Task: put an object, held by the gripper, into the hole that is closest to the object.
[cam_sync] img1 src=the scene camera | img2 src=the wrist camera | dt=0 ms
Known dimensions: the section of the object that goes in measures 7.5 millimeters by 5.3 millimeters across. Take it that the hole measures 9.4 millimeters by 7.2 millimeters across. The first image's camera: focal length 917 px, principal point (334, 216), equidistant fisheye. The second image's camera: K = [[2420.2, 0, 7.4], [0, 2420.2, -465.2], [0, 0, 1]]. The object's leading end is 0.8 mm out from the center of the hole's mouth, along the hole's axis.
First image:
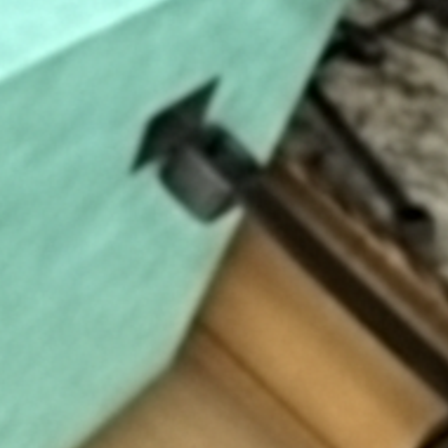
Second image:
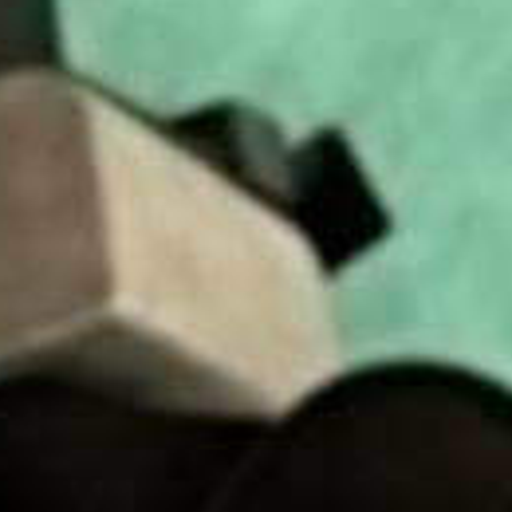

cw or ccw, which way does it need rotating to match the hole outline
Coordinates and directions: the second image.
ccw
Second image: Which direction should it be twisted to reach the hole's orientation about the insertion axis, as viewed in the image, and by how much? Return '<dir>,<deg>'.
counterclockwise,16
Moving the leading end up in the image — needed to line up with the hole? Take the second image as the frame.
no
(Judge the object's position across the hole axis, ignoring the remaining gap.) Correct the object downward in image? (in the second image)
Yes
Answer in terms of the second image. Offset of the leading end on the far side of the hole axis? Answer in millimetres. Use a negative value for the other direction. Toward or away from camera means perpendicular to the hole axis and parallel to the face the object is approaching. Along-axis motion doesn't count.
3.5
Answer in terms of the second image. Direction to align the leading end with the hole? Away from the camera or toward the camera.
toward
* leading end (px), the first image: (183, 146)
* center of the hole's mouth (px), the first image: (175, 124)
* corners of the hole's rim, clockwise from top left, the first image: (150, 117), (220, 75), (197, 130), (131, 174)
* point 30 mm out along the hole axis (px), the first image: (440, 346)
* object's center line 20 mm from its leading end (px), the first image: (343, 296)
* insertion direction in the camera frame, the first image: [-0.76, -0.63, 0.15]
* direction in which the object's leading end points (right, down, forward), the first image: [-0.73, -0.67, 0.11]
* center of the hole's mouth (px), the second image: (298, 221)
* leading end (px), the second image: (246, 188)
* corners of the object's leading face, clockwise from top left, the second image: (185, 167), (293, 127), (310, 210), (200, 248)
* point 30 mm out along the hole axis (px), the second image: (39, 112)
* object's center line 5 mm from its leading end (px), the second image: (207, 166)
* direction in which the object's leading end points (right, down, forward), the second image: [0.53, 0.44, 0.72]
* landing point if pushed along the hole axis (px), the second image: (252, 190)
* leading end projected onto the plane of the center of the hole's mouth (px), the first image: (178, 141)
